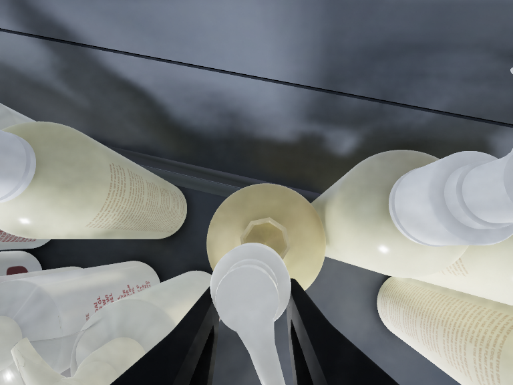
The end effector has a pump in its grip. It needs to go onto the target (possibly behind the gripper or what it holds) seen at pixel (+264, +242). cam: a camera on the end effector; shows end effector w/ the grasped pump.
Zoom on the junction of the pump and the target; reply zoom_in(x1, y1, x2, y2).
zoom_in(150, 160, 340, 350)
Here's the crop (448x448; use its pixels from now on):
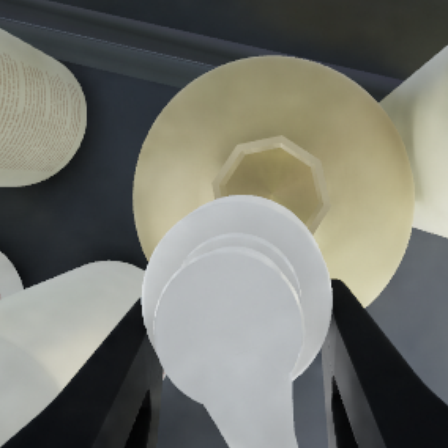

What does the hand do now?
Move the pump 5.0 mm right and 14.6 mm up in the image. Then slide it straight on.
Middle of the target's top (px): (270, 194)
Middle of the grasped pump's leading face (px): (242, 277)
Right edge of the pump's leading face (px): (324, 277)
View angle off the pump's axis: 9 deg
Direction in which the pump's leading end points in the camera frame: [0.03, 0.16, 0.99]
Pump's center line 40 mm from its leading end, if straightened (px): (222, 325)
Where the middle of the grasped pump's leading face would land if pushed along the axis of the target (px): (245, 270)
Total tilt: 1 deg
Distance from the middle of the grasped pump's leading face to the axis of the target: 15.4 mm
